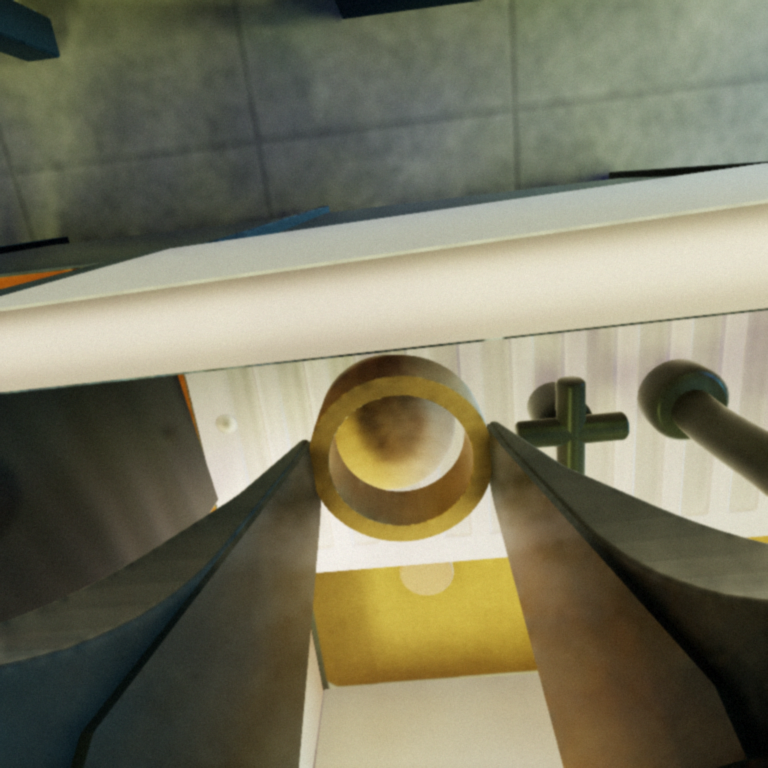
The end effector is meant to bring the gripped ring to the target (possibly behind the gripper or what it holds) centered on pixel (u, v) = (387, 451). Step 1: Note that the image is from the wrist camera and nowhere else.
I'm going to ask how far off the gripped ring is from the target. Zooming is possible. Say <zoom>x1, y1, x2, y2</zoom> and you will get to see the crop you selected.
<zoom>300, 330, 540, 570</zoom>
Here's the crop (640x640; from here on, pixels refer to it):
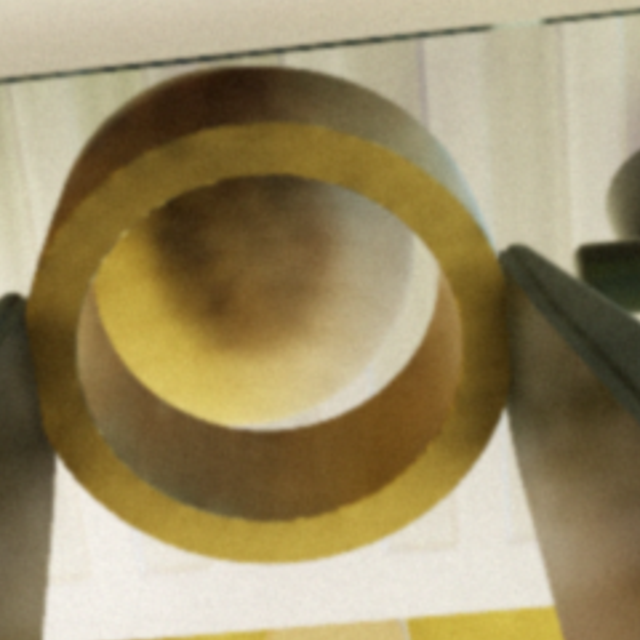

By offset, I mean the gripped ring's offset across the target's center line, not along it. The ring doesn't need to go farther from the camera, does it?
Yes, it does.

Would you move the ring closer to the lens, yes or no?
No

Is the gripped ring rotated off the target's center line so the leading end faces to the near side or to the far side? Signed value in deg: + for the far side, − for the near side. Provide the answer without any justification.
0.1

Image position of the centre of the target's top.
(232, 323)

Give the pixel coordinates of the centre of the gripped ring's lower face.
(266, 278)

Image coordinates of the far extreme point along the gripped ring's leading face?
(266, 471)

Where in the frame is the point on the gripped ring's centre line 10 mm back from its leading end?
(268, 326)

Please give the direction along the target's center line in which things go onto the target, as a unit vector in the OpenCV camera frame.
[0.01, -0.33, 0.94]

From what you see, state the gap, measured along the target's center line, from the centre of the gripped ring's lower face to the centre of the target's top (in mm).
9.8

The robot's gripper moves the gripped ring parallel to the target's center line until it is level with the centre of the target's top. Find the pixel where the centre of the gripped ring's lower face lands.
(264, 237)
